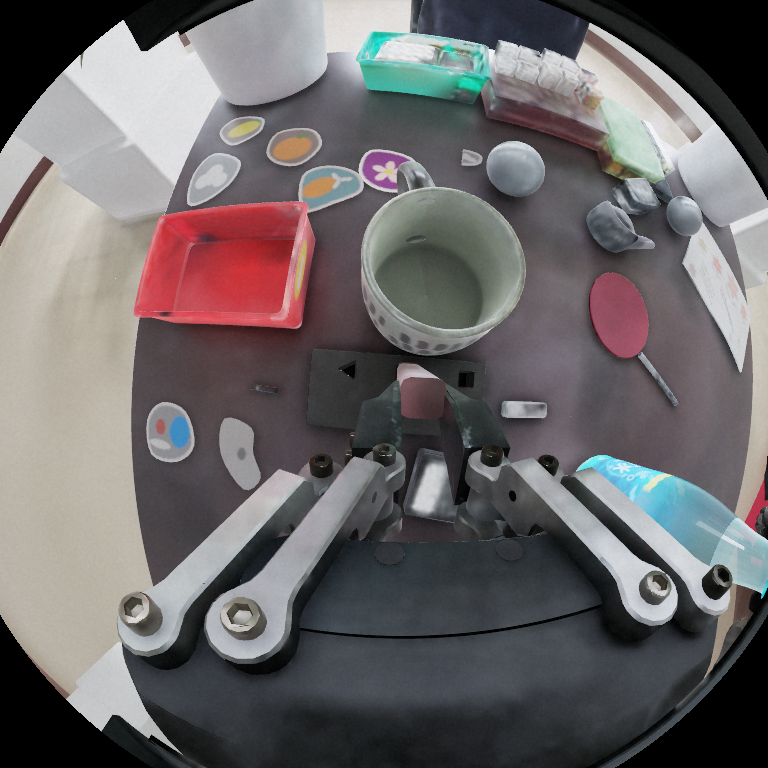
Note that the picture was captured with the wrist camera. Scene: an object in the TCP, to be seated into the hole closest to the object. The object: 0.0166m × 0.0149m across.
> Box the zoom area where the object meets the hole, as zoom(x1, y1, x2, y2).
zoom(360, 320, 460, 420)
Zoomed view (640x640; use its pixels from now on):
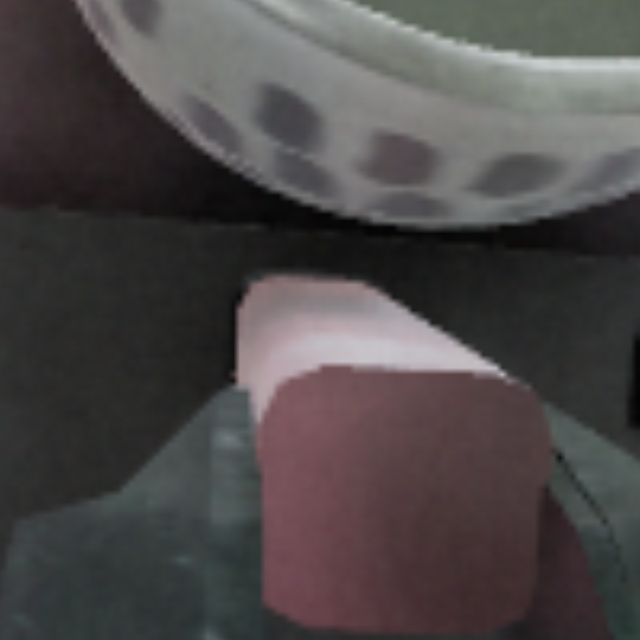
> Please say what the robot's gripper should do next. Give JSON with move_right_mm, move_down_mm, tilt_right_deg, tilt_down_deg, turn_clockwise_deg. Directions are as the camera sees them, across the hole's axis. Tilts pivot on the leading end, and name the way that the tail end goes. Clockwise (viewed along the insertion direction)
{"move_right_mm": 0.2, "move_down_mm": 0.0, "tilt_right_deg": 2, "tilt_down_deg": -7, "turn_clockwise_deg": 2}
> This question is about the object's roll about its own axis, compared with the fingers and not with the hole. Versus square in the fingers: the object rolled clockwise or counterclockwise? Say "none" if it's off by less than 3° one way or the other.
none
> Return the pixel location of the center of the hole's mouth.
[311, 346]
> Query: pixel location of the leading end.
[311, 345]
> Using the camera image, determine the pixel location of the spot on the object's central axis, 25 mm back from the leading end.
[322, 364]
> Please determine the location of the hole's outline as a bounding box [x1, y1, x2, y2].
[227, 269, 395, 423]
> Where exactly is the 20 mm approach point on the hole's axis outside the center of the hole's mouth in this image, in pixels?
[328, 337]
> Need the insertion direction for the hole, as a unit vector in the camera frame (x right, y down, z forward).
[-0.01, 0.01, 1.00]
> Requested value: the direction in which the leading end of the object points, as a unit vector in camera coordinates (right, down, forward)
[0.03, -0.11, 0.99]
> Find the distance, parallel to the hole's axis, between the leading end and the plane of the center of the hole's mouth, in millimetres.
Hard to tell when looking along the axis: roughly 0 to 22 mm. A look from the side would help.
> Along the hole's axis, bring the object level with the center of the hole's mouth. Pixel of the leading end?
[310, 346]
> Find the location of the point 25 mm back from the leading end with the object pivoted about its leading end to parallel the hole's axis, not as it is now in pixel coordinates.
[332, 333]
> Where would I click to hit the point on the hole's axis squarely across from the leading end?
[313, 345]
